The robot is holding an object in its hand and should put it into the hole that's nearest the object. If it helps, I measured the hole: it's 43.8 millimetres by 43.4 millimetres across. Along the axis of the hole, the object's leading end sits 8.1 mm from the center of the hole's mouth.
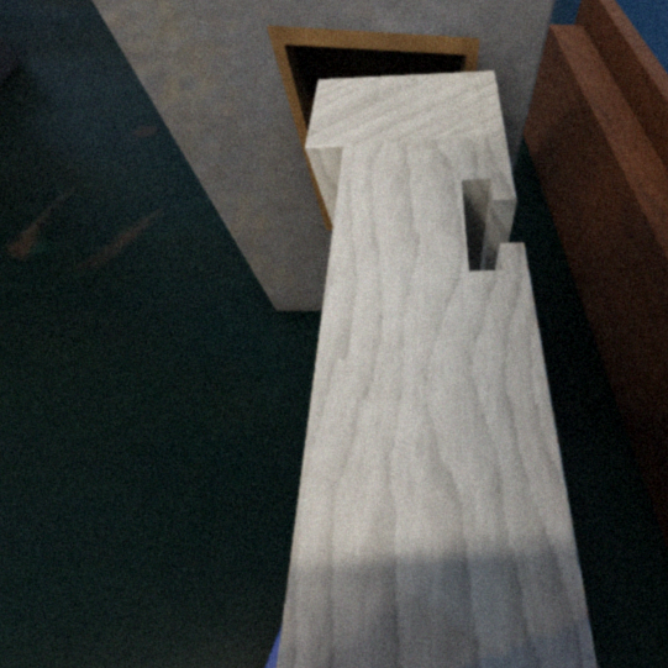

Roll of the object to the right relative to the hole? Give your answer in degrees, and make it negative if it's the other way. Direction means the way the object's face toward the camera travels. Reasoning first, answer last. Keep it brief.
Across its leading end, its midline runs from (344, 176) to (484, 169)
Matched to the hole, that would run from (343, 170) to (484, 175)
So it's rolled about 4° to the left
So: -4

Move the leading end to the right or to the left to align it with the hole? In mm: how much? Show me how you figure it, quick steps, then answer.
Leading end at (414, 173), hole at (386, 155)
Gap along the axis ≈ 8.1 mm
Pushed straight in, it lands at (414, 156)
Its miss has a component of 28.4 px to the right
Scale that way ≈ 3.33 px/mm
Offset = 28.4 / 3.33 = 8.5 mm
So: Left, 8.5 mm

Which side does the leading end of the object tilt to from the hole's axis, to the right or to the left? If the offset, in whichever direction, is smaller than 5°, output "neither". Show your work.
Leading end at (414, 173)
50 mm back along its center line: (414, 308)
If it were straight, that would be at (416, 306)
The difference has a component of 1.8 px to the left
At about 4.2 px/mm, that's 1.8 / 4.2 = 0.4 mm
Its tail end leans asin(0.4 / 50) = 0° that way
So: neither

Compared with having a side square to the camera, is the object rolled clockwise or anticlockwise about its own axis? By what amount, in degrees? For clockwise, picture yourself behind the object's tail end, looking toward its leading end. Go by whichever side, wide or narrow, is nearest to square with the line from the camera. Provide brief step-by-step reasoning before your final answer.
Across its leading end, its midline runs from (344, 176) to (484, 169)
Square to the camera, that would run from (342, 169) to (483, 176)
So it's rolled about 5° anticlockwise
So: Anticlockwise, 5°

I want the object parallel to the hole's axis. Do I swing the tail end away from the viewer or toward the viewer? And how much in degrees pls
Toward, 1°

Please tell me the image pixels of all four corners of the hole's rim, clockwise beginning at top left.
(284, 44), (466, 55), (450, 225), (331, 223)

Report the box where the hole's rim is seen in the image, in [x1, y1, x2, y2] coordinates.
[284, 44, 466, 225]

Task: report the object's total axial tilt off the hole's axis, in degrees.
1°
